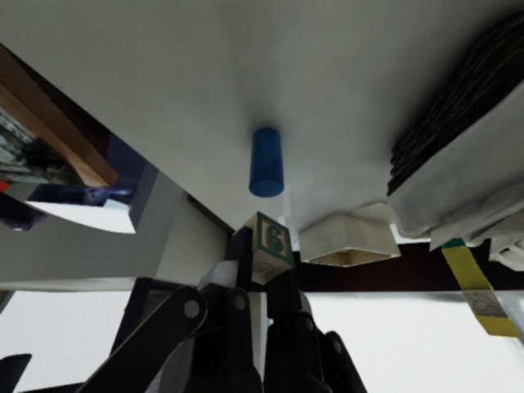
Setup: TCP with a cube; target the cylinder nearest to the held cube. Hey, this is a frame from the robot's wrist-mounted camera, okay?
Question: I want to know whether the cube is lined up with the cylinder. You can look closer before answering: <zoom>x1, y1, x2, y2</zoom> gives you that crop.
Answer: <zoom>180, 140, 320, 280</zoom>
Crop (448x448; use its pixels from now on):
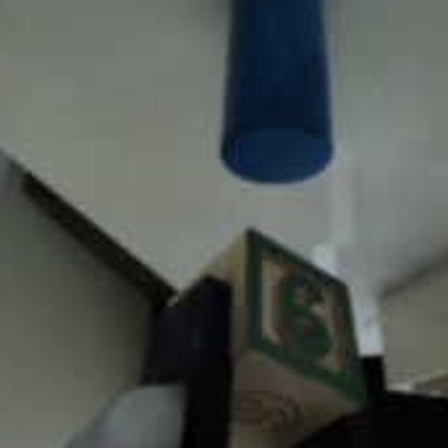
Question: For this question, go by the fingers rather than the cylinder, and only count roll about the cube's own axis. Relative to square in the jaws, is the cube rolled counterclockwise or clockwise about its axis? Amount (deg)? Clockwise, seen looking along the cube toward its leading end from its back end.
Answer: Clockwise, 1 degree
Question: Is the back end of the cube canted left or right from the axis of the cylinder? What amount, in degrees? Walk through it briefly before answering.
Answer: Leading end at (257, 291)
30 mm back along its center line: (257, 412)
If it were straight, that would be at (255, 431)
The difference has a component of 3.0 px right
At about 5.05 px/mm, that's 3.0 / 5.05 = 0.6 mm
Its back end leans asin(0.6 / 30) = 1° that way, so its leading end points left
Answer: Right, 1 degree
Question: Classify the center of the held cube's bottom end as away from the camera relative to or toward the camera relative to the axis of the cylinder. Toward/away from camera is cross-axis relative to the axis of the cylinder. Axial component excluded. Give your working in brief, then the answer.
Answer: Leading end at (257, 291), cylinder at (276, 158)
Gap along the axis ≈ 34.0 mm
Pushed straight on, it lands at (258, 169)
Its miss has a component of 11.2 px away from the camera
Scale that way ≈ 2.1 px/mm
Offset = 11.2 / 2.1 = 5.3 mm
Answer: Away
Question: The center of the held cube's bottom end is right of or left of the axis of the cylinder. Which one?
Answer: Left
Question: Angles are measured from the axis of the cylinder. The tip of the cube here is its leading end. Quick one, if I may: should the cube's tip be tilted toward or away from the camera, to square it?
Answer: Toward
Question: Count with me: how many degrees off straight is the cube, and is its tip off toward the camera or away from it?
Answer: 21 degrees, away from the camera.
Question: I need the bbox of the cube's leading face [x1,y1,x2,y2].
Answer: [168, 224, 347, 346]
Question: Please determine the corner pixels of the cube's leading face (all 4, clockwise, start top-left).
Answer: (168, 298), (247, 224), (347, 284), (265, 346)
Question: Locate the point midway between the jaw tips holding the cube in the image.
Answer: (257, 336)
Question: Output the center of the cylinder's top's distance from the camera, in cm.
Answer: 14.2 cm
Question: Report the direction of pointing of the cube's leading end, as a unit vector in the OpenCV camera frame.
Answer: [-0.01, -0.61, 0.79]
